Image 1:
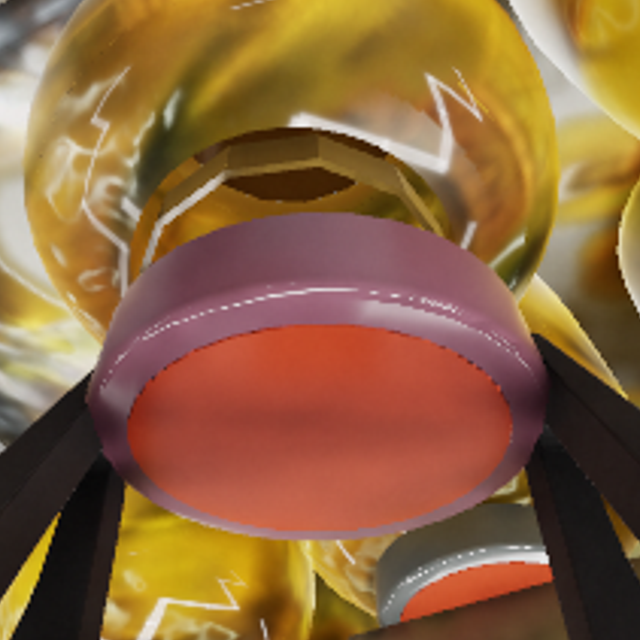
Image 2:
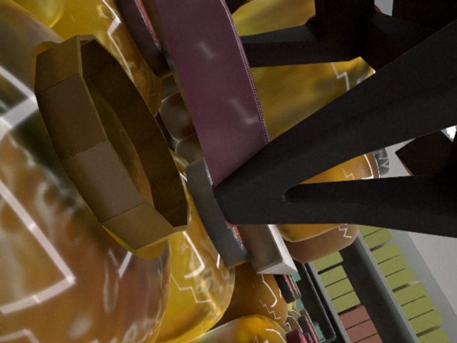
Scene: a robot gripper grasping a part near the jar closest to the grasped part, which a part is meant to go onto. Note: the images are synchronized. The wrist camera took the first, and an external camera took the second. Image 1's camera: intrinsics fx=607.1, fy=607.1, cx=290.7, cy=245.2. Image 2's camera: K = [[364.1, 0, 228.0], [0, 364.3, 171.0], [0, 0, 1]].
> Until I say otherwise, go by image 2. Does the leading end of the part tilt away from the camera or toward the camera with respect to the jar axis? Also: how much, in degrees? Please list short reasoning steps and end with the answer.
If it were straight, the part would be seen about 85° from end-on
It's seen about 90° from end-on
Its rear end leans 90 - 85 = 5° away from the camera, so its leading end points toward the camera
Answer: 5° toward
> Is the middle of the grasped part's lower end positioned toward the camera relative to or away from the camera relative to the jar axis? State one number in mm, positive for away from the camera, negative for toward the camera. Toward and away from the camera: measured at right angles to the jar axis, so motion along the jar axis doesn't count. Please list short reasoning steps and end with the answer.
Image 2: leading end at x=191, y=114, jar at x=142, y=134
Image 1: leading end at x=316, y=372, jar at x=296, y=305
Let g be the gap along the axis, d the offset away from image 2's camera, and s the offset downward in image 2
s ≈ 0.9 mm
In image 2 it looks 15.8 mm out along the axis: 0.97 g + 0.23 d = 15.8
In image 1 it looks 3.1 mm across the axis (right is positive): 0.82 d - 0.57 s = 3.1
Solving: g = 15.2 mm, d = 4.4 mm
Answer: 4.4
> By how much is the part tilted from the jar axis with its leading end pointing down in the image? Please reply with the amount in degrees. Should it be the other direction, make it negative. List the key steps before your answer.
Leading end at x=191, y=114
10 mm back along its center line: x=223, y=104
If it were straight, that would be at x=221, y=100
The difference has a component of 4.9 px down in the image
At about 3.36 px/mm, that's 4.9 / 3.36 = 1.5 mm
Its rear end leans asin(1.5 / 10) = 9° that way, so its leading end points up in the image
Answer: -9
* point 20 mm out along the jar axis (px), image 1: x=298, y=378
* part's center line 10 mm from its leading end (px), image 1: x=317, y=421
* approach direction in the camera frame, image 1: [-0.01, -0.53, 0.85]
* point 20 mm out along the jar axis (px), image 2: x=203, y=105
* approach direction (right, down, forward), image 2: [-0.91, 0.42, 0.06]
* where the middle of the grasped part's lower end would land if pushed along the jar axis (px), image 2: x=146, y=135
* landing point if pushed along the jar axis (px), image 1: x=312, y=317
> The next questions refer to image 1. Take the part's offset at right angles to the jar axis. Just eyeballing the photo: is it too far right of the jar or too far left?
It's too far right.
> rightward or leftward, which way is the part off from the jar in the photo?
rightward
